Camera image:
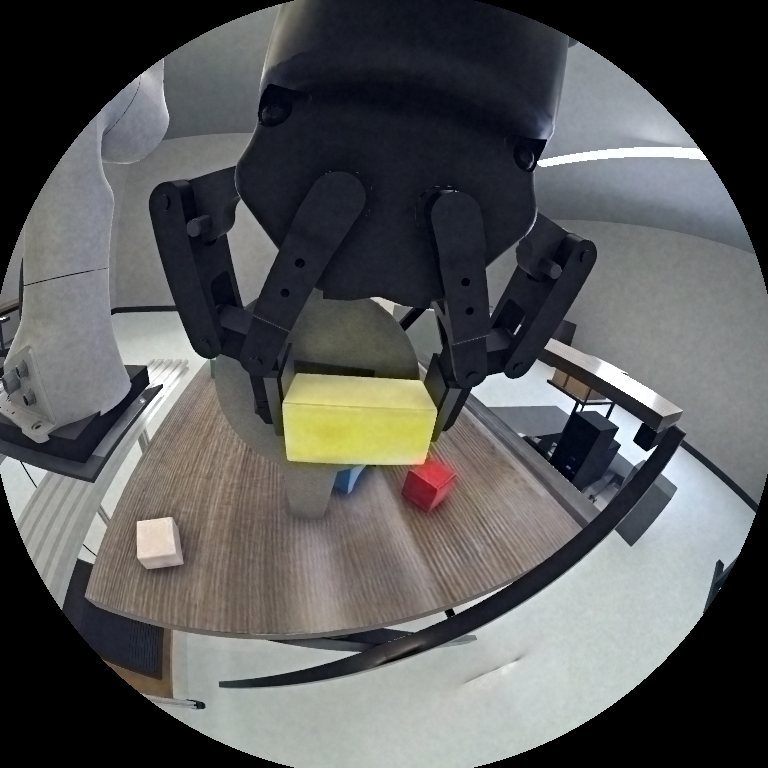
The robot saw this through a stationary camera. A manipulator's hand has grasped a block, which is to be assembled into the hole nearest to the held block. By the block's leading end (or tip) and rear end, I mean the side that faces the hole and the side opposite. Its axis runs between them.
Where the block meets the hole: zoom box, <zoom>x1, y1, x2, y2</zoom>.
<zoom>240, 250, 550, 560</zoom>
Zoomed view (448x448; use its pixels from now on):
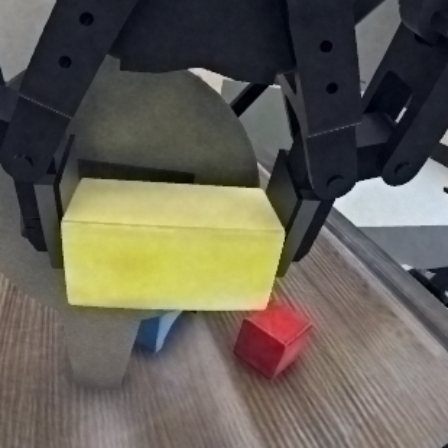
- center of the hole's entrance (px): [106, 207]
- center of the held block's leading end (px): [170, 220]
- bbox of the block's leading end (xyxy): [81, 176, 262, 258]
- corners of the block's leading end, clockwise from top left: [81, 176], [262, 187], [248, 258], [83, 251]
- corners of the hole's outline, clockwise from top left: [19, 151], [204, 174], [187, 256], [20, 237]
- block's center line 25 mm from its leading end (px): [173, 264]
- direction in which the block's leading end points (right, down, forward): [-0.13, -0.44, 0.89]
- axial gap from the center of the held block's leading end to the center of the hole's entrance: 7.9 mm
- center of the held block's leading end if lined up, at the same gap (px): [104, 218]
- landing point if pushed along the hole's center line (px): [169, 209]
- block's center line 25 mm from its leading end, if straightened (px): [174, 263]
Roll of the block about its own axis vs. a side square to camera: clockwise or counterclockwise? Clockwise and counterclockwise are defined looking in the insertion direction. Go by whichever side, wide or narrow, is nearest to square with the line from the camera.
clockwise
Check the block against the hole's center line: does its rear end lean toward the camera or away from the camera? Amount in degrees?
away, 1.0 degrees
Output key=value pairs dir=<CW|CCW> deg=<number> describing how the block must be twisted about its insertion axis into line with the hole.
dir=CW deg=4.0
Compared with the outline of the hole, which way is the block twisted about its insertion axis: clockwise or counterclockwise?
It's twisted counterclockwise.
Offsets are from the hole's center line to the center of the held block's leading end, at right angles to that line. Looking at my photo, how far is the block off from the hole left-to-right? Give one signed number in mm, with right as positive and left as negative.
+22.3 mm
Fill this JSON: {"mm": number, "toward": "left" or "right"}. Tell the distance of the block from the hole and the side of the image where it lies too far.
{"mm": 22.3, "toward": "right"}
